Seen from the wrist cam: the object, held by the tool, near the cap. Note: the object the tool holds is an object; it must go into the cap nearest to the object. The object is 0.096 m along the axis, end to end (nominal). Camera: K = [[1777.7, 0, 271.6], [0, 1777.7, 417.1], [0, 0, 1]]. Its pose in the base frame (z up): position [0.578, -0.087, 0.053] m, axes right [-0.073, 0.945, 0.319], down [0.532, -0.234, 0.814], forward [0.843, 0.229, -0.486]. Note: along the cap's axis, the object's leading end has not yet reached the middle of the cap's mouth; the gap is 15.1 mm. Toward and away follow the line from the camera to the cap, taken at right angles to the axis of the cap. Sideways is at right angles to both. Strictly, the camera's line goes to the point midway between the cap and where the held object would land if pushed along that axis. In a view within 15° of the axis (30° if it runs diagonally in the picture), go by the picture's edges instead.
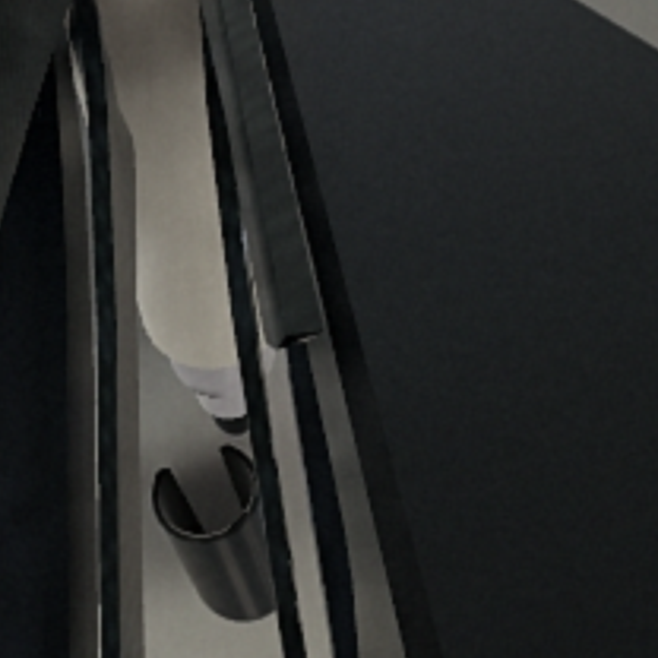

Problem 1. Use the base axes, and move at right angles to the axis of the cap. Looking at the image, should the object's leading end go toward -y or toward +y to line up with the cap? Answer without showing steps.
-y
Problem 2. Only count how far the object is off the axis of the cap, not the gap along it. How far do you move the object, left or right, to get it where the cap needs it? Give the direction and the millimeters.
5 mm left
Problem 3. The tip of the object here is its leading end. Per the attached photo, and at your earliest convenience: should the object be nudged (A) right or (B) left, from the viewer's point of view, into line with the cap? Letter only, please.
B
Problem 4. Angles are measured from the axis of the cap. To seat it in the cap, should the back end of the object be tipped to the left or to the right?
left
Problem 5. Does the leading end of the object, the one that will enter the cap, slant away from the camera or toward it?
away
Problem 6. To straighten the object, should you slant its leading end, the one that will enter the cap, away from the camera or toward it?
toward
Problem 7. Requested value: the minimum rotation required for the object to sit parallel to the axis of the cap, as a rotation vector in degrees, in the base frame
[0, -2, 5]
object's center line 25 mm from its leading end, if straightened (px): [174, 275]
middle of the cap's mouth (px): [204, 488]
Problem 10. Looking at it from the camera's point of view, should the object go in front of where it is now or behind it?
behind
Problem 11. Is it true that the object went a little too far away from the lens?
No
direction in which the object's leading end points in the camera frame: [0.07, 0.46, 0.88]
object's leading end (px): [238, 430]
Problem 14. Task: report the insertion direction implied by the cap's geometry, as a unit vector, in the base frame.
[0.97, 0.25, 0.00]
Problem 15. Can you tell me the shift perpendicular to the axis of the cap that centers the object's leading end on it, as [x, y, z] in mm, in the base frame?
[1.3, -4.9, -3.9]
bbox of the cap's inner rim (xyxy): [158, 446, 251, 532]
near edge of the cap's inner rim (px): [222, 528]
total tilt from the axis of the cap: 6°
